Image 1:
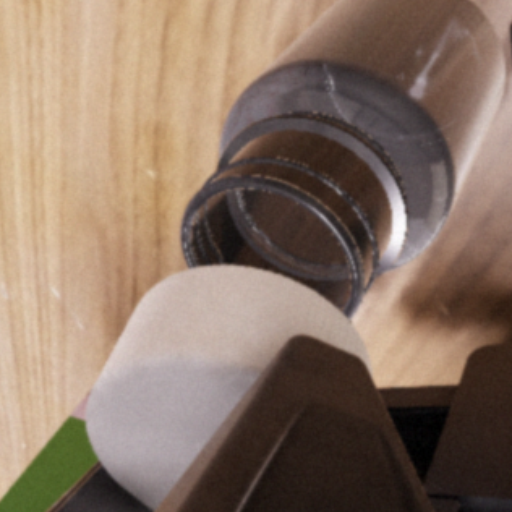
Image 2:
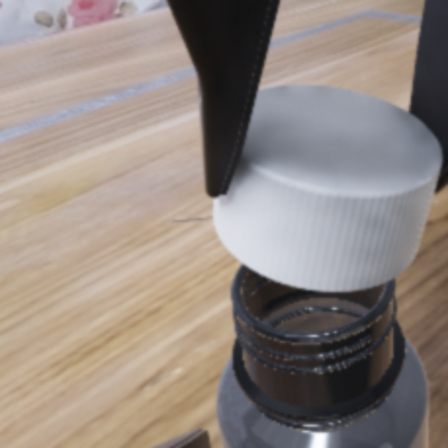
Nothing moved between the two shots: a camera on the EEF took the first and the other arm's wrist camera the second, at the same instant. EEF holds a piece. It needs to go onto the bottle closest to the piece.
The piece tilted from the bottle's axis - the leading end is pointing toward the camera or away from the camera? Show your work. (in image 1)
Leading end at x=245, y=364
10 mm back along its center line: x=229, y=413
If it were straight, that would be at x=215, y=411
The difference has a component of 5.2 px toward the camera
At about 3.87 px/mm, that's 5.2 / 3.87 = 1.3 mm
Its back end leans asin(1.3 / 10) = 7° that way, so its leading end points away from the camera
=> Away
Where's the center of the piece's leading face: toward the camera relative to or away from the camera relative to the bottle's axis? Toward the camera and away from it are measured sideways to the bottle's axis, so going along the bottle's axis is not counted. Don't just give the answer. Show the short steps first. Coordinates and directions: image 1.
Image 1: leading end at x=245, y=364, bottle at x=264, y=266
Image 2: leading end at x=317, y=218, bottle at x=312, y=277
Let g be the gap along the axis, d the offset away from image 1's camera, and s the offset to the right in image 1
s ≈ 6.1 mm
In image 1 it looks 13.7 mm out along the axis: 0.71 g + 0.7 d - 0.03 s = 13.7
In image 2 it looks 10.1 mm out along the axis: 0.78 g - 0.33 d - 0.52 s = 10.1
Solving: g = 17.8 mm, d = 1.8 mm
=> Away
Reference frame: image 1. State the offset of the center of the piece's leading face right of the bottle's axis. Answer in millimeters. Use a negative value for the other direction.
6.1
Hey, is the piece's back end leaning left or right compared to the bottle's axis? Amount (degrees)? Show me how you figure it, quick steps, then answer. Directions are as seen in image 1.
Leading end at x=245, y=364
10 mm back along its center line: x=229, y=413
If it were straight, that would be at x=215, y=411
The difference has a component of 12.5 px right
At about 7.17 px/mm, that's 12.5 / 7.17 = 1.7 mm
Its back end leans asin(1.7 / 10) = 10° that way, so its leading end points left
=> Right, 10°
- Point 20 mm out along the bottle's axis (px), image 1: x=208, y=344
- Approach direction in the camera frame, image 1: [0.50, -0.59, 0.63]
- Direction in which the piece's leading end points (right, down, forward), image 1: [0.30, -0.60, 0.74]
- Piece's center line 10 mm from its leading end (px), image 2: x=326, y=172
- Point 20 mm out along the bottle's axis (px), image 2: x=305, y=191
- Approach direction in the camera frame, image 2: [0.06, 0.92, 0.39]
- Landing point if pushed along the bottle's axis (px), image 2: x=323, y=296
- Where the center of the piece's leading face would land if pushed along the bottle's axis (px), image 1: x=291, y=292
